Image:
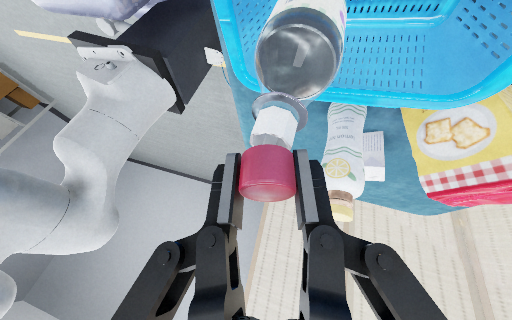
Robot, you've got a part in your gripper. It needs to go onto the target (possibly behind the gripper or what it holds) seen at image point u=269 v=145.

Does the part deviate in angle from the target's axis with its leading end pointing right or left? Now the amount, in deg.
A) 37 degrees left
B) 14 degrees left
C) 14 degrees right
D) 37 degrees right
B
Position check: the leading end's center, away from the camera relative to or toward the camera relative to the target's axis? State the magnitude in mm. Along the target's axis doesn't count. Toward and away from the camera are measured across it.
6.9 mm away
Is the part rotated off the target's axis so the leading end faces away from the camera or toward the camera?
Away
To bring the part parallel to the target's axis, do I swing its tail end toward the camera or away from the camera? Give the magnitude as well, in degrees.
5 degrees away
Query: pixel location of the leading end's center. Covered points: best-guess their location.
(267, 159)
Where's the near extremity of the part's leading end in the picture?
(271, 144)
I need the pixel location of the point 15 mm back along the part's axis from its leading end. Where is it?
(267, 183)
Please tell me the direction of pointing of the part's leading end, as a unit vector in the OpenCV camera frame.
[0.04, -0.86, 0.51]
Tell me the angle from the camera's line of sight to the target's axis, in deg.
59
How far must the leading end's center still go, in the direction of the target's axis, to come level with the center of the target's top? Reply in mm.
5.1 mm
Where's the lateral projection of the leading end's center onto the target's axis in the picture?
(267, 153)
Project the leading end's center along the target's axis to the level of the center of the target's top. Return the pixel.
(269, 151)
